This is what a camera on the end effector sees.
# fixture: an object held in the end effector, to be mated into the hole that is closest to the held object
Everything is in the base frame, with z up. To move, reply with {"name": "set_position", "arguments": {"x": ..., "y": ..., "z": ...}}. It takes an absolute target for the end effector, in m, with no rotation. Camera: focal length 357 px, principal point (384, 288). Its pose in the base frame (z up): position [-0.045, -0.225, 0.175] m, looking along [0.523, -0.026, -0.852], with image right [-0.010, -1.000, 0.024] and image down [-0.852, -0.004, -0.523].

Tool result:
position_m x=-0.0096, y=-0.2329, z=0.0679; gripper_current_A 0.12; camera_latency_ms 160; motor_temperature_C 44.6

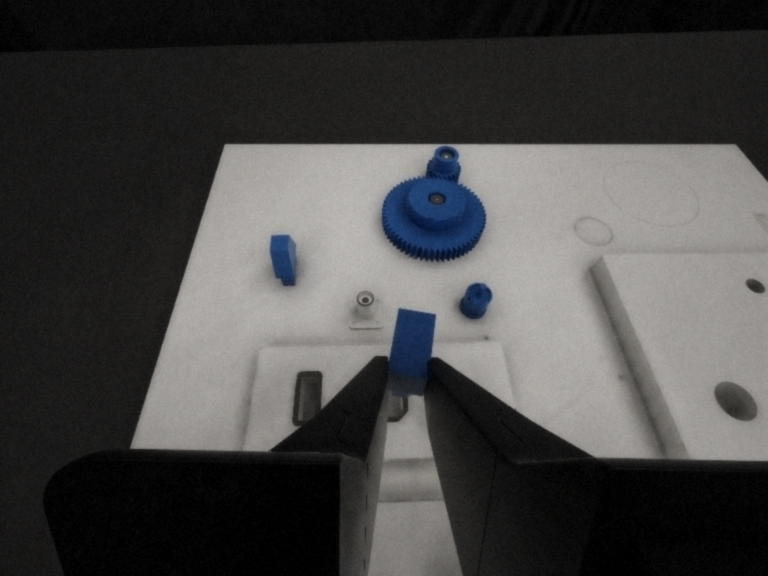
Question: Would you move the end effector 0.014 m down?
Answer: {"name": "set_position", "arguments": {"x": -0.0096, "y": -0.2329, "z": 0.0539}}

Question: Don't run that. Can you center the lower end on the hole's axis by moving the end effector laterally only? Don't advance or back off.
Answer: {"name": "set_position", "arguments": {"x": -0.0083, "y": -0.2287, "z": 0.0679}}
